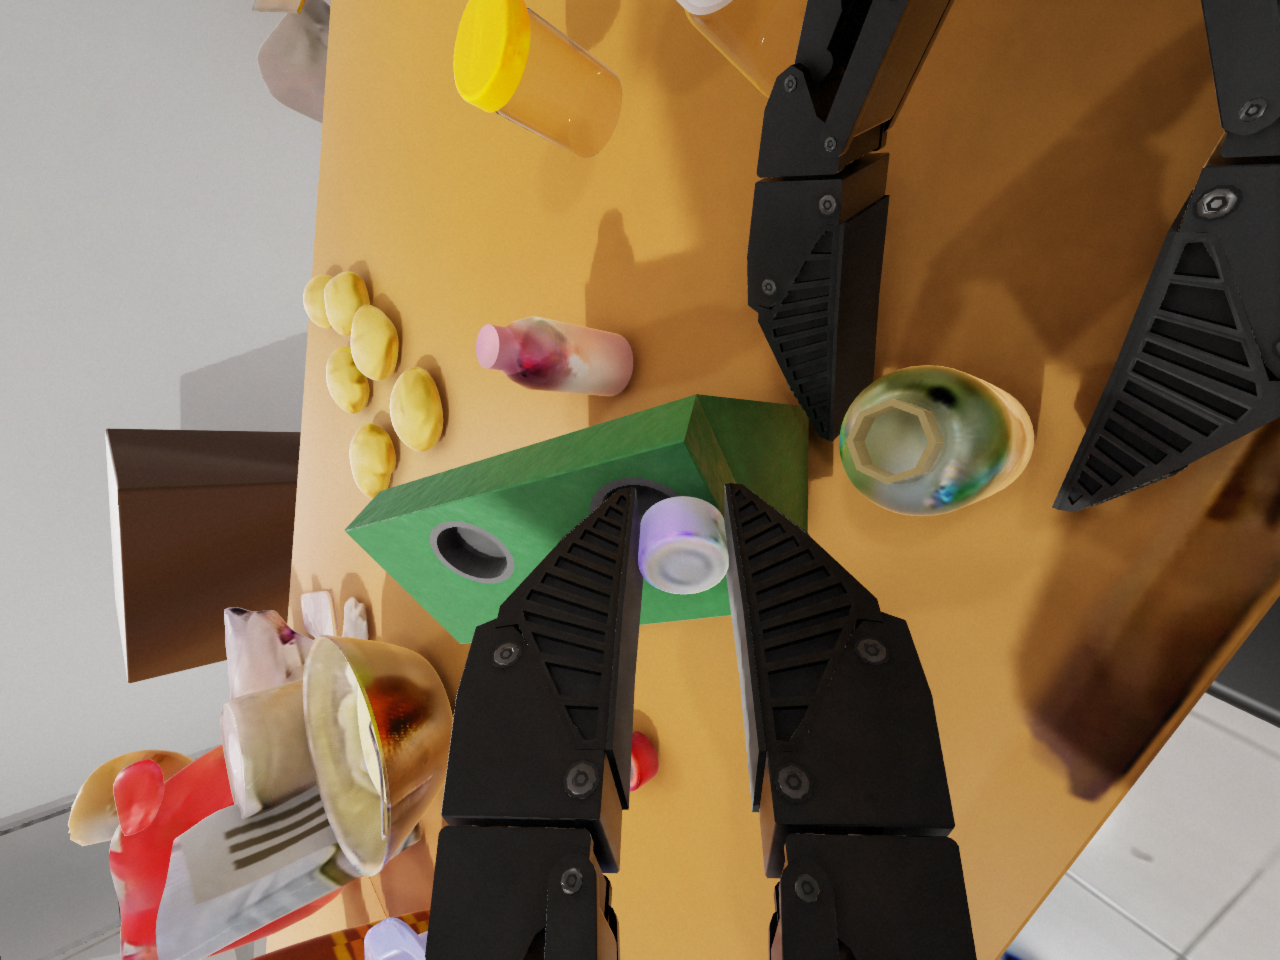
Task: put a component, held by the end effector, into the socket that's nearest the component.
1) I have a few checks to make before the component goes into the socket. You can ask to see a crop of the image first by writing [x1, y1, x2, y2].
[570, 340, 870, 640]
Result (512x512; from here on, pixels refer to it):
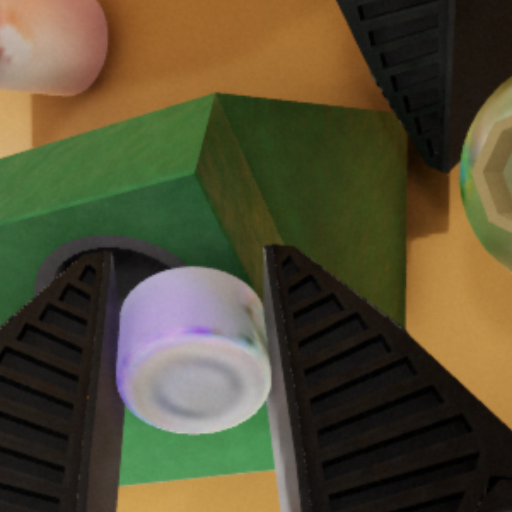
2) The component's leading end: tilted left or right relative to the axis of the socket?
left
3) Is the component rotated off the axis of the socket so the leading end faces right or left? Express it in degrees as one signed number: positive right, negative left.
-9
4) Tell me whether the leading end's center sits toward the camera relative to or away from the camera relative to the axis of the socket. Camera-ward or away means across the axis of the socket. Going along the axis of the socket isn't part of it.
toward
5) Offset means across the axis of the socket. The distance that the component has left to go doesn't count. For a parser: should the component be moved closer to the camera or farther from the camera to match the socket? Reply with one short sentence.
It should be moved farther from the camera.
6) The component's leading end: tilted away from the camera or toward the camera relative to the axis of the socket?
away
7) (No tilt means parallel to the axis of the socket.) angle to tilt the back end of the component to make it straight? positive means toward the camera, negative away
-3°
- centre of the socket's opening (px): (122,305)
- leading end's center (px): (191,316)
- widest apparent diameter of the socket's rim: 151 px
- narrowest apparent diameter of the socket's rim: 106 px
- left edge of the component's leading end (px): (120,305)
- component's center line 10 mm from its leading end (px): (193,362)
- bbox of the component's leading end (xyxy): [120, 261, 264, 366]
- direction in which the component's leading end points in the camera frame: [0.05, -0.62, 0.78]
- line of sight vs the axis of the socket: 46°
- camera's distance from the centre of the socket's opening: 15.1 cm
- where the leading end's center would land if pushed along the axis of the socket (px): (195,298)
